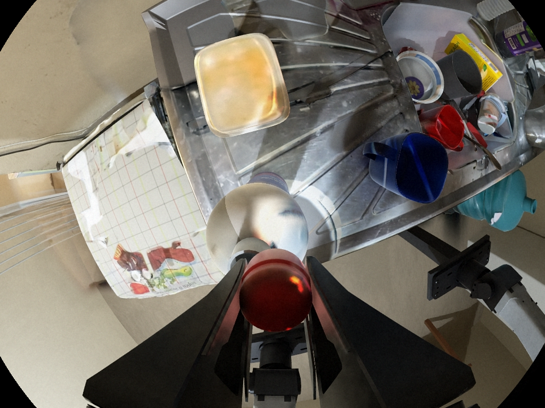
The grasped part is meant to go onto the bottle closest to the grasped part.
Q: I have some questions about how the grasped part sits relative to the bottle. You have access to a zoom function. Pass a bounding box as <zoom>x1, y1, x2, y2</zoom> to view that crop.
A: <zoom>210, 210, 350, 350</zoom>
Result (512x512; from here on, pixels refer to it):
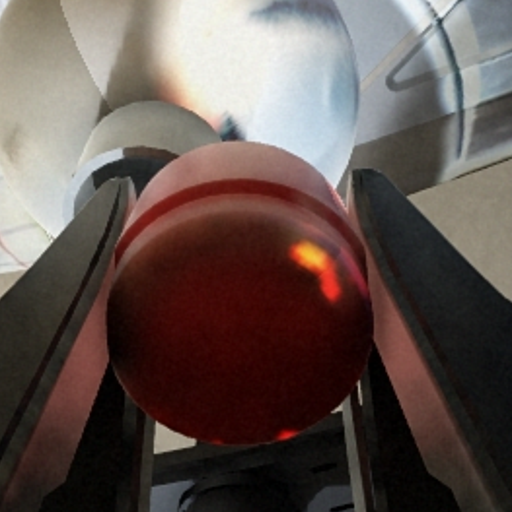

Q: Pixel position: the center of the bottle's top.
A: (143, 220)

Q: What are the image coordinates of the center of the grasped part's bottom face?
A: (239, 244)

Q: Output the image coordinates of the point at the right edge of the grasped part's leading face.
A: (347, 254)

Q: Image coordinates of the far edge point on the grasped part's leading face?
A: (225, 340)

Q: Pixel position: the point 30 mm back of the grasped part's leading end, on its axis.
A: (240, 344)

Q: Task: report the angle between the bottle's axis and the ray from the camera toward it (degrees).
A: 31 deg

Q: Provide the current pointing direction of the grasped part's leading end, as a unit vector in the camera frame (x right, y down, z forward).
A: [0.01, 0.02, 1.00]

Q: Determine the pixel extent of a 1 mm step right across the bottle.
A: 7.4

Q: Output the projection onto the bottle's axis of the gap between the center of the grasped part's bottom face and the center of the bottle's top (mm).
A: 5.8 mm

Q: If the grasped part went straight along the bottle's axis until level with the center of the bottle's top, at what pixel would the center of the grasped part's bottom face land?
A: (239, 221)

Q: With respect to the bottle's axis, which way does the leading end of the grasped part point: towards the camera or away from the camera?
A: away

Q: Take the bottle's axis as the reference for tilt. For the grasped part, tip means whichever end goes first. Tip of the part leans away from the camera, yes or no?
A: Yes

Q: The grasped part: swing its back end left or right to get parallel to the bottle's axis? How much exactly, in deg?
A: right, 1 deg

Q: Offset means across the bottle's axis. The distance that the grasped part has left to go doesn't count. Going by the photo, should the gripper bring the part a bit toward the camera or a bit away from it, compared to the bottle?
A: A bit away from the camera, 1.6 mm.

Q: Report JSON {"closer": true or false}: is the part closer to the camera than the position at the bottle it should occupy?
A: {"closer": true}

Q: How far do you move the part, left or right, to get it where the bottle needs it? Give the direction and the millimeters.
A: 12.8 mm left

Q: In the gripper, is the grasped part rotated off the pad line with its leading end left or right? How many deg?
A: 0 deg
